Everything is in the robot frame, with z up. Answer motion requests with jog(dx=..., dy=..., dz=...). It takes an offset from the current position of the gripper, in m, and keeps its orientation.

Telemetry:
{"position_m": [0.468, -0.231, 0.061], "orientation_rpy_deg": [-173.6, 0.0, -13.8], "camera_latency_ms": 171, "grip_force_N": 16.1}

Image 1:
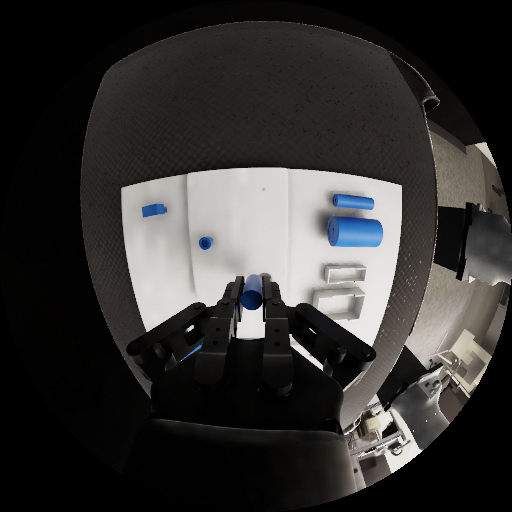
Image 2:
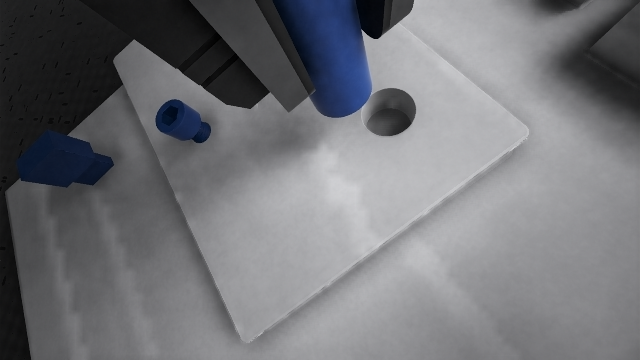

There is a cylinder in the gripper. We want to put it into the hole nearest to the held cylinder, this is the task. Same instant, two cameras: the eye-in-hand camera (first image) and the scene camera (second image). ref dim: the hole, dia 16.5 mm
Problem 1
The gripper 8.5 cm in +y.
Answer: jog(dx=0.000, dy=0.085, dz=0.000)
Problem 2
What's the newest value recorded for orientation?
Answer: [-173.6, 0.0, -13.8]
